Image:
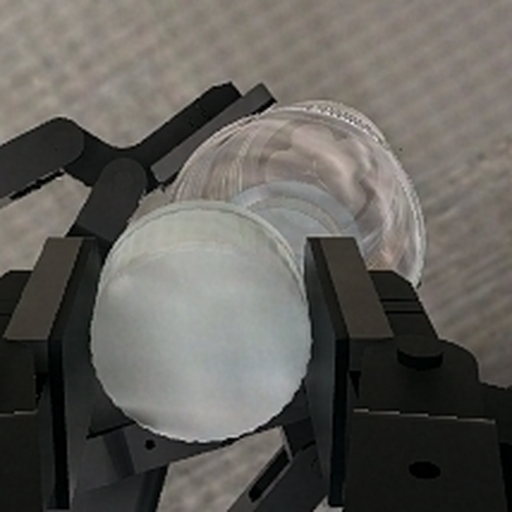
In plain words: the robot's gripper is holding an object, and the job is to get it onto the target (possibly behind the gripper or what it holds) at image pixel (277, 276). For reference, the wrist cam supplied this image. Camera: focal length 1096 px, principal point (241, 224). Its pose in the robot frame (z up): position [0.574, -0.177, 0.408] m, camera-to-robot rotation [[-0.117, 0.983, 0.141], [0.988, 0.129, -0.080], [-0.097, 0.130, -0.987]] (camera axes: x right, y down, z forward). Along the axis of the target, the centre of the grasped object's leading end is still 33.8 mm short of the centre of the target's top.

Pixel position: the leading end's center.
(202, 299)
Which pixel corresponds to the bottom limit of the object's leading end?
(202, 392)
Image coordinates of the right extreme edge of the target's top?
(349, 278)
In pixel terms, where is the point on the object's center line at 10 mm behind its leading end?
(200, 327)
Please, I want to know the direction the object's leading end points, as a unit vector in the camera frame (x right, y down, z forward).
[-0.01, -0.33, 0.94]
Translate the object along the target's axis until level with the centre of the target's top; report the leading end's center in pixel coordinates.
(227, 261)
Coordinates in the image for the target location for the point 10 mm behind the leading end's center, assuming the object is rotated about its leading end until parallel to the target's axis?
(192, 313)
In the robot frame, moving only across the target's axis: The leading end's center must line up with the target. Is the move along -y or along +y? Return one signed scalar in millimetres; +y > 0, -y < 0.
+9
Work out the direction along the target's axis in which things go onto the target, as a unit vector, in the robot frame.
[0.00, 0.00, -1.00]
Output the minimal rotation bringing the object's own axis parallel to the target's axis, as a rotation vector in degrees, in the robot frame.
[7, -11, 0]
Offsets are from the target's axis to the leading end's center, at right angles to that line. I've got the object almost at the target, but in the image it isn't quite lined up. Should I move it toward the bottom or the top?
bottom
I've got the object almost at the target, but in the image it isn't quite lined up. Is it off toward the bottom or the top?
top
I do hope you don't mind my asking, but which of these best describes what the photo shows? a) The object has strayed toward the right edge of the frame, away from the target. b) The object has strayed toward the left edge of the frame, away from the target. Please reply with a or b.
b
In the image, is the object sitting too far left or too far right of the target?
Left
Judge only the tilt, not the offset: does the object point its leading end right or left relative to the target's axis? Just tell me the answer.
left
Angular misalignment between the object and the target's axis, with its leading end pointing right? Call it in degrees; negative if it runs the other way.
-6.1
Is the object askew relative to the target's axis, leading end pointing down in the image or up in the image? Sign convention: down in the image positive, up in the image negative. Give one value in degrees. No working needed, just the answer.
-11.9
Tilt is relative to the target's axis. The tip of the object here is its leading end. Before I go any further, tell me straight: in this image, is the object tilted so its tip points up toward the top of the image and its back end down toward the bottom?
Yes
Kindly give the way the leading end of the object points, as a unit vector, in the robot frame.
[-0.19, -0.13, -0.97]
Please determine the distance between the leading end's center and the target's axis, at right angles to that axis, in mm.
9
